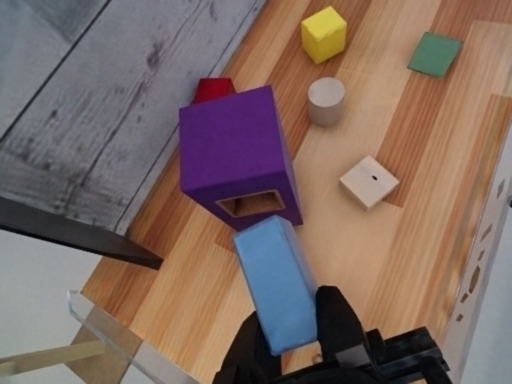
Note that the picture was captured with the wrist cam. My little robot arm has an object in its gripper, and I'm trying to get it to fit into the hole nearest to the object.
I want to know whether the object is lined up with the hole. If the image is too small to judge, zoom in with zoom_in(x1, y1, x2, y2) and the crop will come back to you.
zoom_in(170, 140, 400, 370)
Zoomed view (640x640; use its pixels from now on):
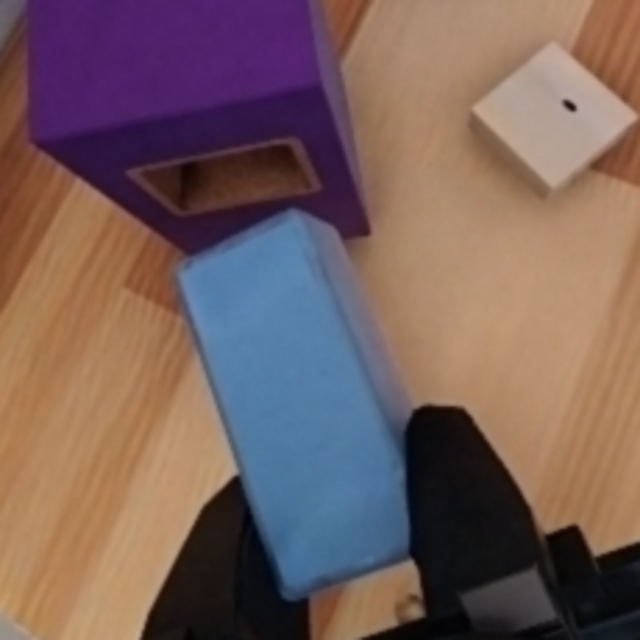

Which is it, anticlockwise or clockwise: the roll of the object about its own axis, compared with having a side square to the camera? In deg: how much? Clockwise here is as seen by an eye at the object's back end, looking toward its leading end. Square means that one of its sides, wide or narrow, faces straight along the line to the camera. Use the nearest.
anticlockwise, 17°

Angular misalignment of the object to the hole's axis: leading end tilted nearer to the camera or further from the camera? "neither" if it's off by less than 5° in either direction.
neither

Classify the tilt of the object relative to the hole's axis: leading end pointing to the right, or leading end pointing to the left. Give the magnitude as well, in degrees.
left, 14°

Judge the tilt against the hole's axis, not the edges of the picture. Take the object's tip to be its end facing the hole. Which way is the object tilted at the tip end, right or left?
Left

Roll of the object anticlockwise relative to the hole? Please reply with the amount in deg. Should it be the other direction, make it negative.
10

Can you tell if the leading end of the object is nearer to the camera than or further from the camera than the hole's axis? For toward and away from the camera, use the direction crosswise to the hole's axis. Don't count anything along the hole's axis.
further
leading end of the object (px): (255, 243)
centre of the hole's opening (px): (230, 181)
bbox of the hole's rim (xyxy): [136, 142, 312, 212]
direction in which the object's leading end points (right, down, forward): [-0.35, -0.86, 0.36]
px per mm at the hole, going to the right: 4.9
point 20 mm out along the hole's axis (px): (242, 277)
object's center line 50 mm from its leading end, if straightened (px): (289, 515)
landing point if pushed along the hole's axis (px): (248, 184)
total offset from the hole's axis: 4.9 mm
